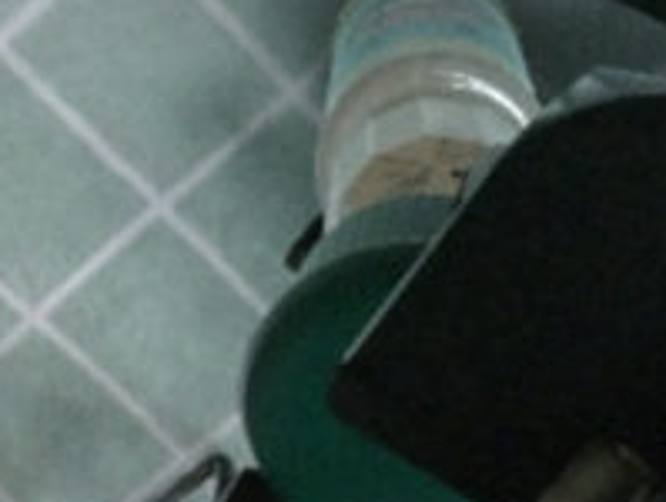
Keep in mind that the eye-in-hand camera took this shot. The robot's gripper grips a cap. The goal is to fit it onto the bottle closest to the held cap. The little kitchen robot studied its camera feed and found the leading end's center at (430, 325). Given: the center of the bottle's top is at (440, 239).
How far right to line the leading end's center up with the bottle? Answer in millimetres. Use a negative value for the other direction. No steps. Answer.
+2.1

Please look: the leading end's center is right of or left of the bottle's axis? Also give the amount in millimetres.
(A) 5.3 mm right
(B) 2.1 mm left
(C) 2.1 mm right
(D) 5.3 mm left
B

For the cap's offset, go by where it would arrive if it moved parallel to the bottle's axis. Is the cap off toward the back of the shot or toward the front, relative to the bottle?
Toward the back

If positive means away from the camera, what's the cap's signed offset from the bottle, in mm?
+2.0 mm

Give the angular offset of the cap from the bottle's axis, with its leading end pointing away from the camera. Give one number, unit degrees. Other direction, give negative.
+2

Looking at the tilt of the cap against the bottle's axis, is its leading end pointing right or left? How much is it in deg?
4° right

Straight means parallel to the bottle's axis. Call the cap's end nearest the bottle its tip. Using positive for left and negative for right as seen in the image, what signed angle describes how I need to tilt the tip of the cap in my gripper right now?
4°

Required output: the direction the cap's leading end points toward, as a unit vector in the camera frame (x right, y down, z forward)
[0.05, -0.31, 0.95]

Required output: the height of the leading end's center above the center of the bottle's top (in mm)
21.2

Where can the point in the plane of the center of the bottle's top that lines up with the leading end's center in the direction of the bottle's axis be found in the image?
(425, 253)
